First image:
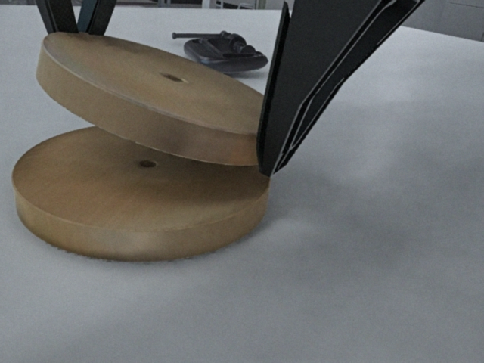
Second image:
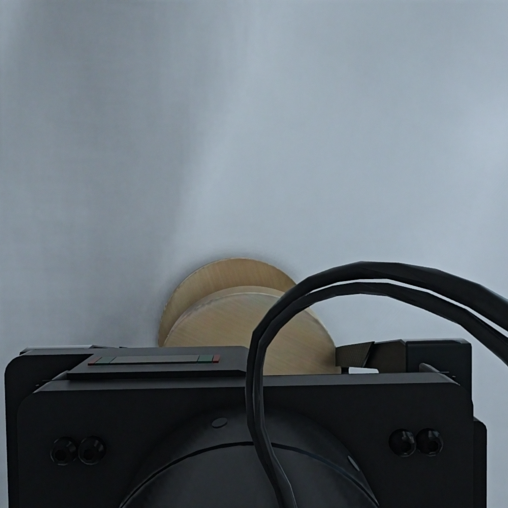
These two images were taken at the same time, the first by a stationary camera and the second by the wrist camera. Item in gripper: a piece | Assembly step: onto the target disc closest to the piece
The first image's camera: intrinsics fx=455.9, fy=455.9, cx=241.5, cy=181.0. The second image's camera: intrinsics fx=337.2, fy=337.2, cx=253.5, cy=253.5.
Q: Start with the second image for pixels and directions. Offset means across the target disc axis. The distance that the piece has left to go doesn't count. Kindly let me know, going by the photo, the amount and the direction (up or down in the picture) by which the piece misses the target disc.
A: Down, 11.8 mm

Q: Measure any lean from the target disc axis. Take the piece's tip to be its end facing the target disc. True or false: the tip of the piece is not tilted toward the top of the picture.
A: False

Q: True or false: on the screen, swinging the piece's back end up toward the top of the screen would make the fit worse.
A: False

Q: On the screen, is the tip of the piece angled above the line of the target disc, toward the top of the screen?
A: Yes

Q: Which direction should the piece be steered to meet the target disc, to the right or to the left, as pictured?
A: It should be steered to the left.

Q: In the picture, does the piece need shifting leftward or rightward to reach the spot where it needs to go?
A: It needs shifting leftward.

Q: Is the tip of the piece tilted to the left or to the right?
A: The tip is tilted to the right.
